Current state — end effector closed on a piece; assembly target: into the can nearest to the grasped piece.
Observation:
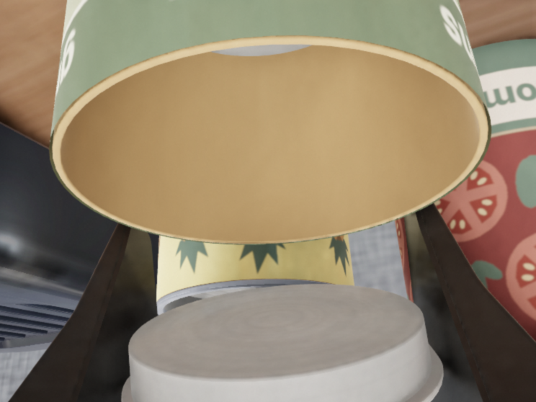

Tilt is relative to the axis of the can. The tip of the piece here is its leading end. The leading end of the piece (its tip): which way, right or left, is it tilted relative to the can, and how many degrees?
Left, 3°
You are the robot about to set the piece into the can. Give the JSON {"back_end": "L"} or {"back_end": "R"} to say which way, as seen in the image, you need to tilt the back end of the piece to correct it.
{"back_end": "L"}
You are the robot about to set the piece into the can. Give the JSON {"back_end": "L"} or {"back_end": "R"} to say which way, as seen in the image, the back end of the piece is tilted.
{"back_end": "R"}
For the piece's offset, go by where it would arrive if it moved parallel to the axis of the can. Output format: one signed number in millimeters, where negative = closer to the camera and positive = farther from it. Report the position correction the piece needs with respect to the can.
-34.8
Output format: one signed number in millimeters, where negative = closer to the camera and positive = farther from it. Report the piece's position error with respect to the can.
34.8
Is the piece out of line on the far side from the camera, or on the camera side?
On the far side from the camera, 34.8 mm.
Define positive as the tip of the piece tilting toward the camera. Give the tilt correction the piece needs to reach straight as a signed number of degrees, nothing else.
-27
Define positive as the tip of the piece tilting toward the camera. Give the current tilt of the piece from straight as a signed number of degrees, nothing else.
27
